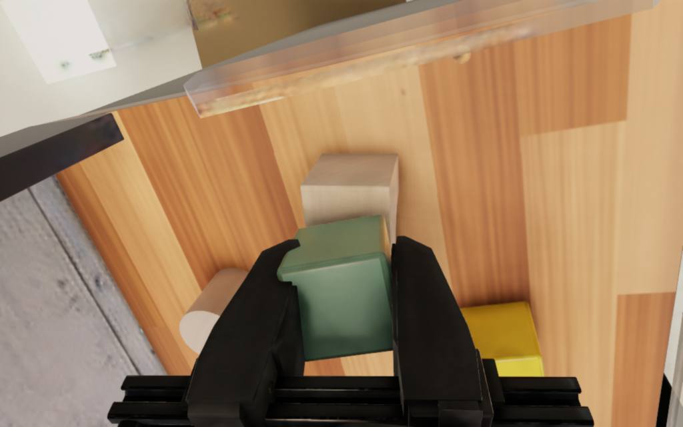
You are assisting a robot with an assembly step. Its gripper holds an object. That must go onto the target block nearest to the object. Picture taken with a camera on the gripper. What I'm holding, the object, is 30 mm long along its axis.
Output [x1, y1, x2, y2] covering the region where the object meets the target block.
[190, 90, 500, 400]
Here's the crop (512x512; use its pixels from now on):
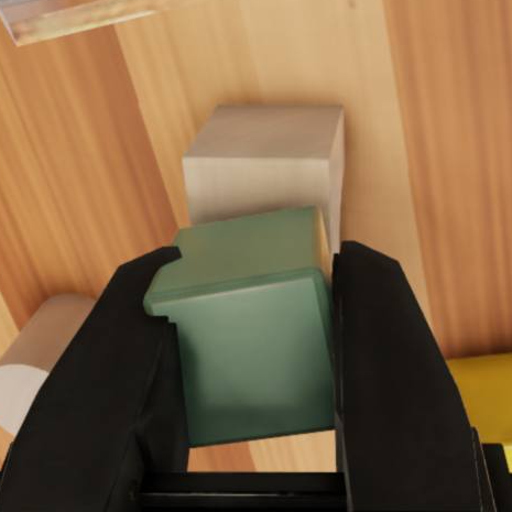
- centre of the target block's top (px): [264, 291]
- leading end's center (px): [261, 281]
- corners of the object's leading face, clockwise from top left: [174, 227], [319, 201], [345, 334], [207, 354]
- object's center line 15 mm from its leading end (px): [255, 318]
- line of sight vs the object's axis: 26°
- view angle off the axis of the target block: 37°
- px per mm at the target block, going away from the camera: 3.8
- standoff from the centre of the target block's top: 8 mm
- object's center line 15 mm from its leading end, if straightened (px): [244, 330]
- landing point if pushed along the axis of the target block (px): [269, 258]
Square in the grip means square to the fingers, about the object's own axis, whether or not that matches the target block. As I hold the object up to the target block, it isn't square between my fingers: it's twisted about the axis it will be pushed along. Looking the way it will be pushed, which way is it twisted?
Counterclockwise
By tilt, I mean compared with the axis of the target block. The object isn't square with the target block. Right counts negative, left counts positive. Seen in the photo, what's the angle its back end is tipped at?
-5°
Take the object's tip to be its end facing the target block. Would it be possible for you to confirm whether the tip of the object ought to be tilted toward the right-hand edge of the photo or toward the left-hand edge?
It ought to be tilted toward the right-hand edge.
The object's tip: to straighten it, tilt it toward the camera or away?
Toward, by 11°.
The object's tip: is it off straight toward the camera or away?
Away, by 11°.
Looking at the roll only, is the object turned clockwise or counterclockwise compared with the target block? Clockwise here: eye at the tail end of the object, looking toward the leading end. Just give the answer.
counterclockwise
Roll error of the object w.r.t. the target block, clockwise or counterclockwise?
counterclockwise
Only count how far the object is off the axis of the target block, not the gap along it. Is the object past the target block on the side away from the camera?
No
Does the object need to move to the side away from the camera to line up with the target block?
Yes
